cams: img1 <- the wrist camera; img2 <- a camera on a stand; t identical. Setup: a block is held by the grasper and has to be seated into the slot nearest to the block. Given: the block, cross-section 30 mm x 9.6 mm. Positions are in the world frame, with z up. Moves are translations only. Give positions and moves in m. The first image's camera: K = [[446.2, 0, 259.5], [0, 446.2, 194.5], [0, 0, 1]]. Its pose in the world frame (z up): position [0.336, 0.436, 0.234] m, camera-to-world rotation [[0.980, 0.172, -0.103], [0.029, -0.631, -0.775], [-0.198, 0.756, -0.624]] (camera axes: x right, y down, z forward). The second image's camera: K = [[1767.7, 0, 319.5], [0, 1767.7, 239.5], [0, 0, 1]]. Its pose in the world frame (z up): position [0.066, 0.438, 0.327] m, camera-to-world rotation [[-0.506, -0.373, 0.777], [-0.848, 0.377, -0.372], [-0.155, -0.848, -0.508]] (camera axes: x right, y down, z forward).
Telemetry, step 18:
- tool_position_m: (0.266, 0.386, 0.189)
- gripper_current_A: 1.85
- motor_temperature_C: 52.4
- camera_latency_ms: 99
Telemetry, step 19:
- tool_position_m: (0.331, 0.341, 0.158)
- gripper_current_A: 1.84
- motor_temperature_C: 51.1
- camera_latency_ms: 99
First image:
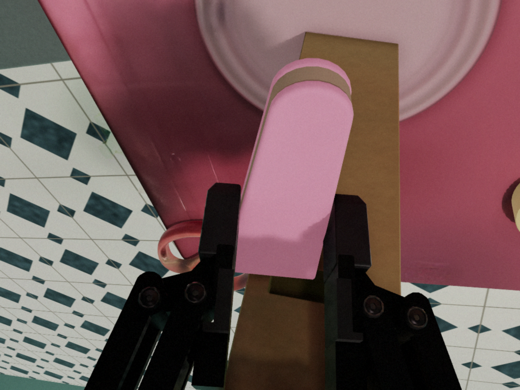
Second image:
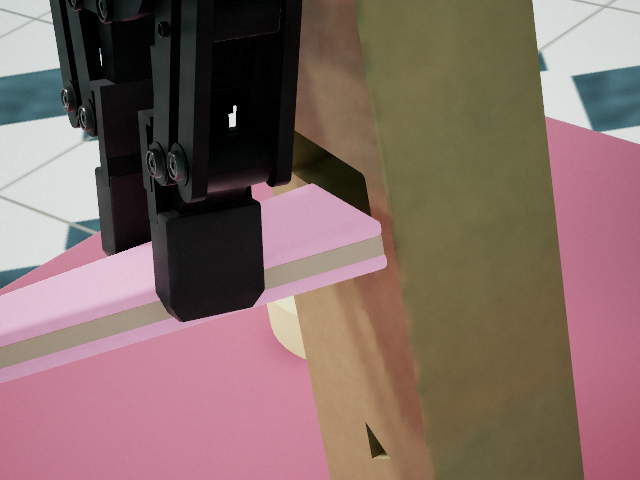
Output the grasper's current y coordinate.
0.341 m
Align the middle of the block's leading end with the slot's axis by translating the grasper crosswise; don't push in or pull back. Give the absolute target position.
(0.348, 0.341, 0.160)
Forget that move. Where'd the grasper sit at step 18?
(0.266, 0.386, 0.189)
